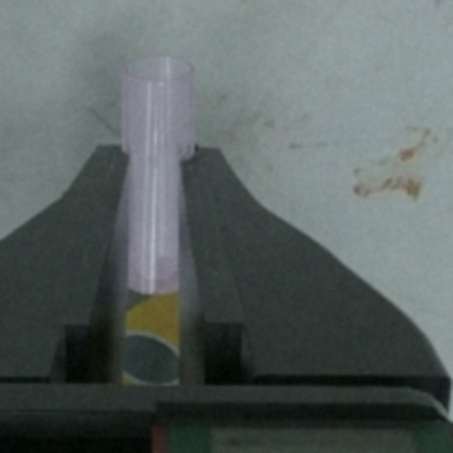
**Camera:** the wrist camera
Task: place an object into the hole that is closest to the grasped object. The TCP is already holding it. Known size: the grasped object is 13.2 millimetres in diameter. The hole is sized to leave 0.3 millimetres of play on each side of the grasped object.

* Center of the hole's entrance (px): [147, 358]
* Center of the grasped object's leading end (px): [156, 274]
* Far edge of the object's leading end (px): [163, 254]
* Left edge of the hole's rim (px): [113, 345]
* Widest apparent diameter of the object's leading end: 73 px
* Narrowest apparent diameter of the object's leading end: 41 px
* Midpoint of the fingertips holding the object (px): [159, 224]
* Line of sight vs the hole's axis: 54 degrees
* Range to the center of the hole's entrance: 19.5 cm
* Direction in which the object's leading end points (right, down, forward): [-0.03, 0.90, 0.44]
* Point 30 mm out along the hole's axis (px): [199, 229]
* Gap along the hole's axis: 20 mm
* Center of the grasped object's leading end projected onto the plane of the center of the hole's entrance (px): [124, 358]
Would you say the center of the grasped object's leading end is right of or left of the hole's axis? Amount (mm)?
4 mm left
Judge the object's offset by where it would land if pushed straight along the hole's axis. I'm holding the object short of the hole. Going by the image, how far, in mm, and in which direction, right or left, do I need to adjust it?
4 mm, right
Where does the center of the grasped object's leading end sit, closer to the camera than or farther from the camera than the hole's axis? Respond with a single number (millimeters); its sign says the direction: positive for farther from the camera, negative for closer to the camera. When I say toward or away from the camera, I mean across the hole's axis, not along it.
-3
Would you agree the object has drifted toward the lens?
Yes
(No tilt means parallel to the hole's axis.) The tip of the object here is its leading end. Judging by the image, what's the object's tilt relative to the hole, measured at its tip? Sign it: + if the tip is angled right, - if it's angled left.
17°
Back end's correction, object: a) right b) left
a
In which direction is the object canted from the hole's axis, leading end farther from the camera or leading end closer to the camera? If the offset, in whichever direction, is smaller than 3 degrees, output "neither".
Farther
